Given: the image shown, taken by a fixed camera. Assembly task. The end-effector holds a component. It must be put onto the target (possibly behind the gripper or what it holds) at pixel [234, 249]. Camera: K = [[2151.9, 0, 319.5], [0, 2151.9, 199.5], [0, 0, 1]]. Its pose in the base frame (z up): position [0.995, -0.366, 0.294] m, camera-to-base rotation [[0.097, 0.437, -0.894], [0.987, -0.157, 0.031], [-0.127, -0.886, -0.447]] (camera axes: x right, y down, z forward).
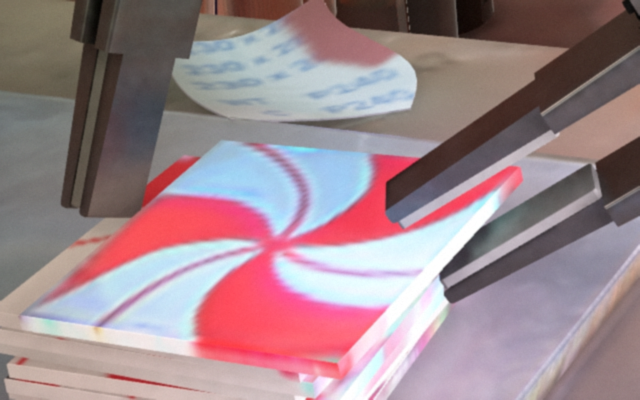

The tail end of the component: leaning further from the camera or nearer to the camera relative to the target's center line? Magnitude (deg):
0 deg

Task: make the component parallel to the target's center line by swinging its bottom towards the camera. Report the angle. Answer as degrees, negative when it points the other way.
0

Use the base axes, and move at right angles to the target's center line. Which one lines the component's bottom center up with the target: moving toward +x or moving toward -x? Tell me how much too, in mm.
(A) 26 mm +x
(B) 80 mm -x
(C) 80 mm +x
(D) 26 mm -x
D

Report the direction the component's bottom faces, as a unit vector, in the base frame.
[0.00, 0.07, -1.00]

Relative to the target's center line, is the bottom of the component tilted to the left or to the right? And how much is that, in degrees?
4 deg right

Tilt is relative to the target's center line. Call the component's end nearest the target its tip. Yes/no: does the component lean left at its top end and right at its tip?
yes

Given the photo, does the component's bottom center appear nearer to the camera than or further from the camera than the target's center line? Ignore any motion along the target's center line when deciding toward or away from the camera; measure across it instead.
Nearer

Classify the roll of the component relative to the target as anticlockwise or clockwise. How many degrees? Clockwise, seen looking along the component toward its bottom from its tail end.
1 deg clockwise

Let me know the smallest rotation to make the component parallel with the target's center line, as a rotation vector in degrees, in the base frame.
[-4, 0, 0]

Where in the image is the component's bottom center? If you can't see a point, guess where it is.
[276, 254]

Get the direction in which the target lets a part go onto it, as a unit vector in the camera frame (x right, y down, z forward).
[0.13, 0.89, 0.45]

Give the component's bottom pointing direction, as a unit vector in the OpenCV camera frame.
[0.20, 0.87, 0.45]

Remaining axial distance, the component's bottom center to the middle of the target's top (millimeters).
10 mm

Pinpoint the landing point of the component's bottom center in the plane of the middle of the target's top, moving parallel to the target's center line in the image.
[281, 286]

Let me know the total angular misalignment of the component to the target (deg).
4
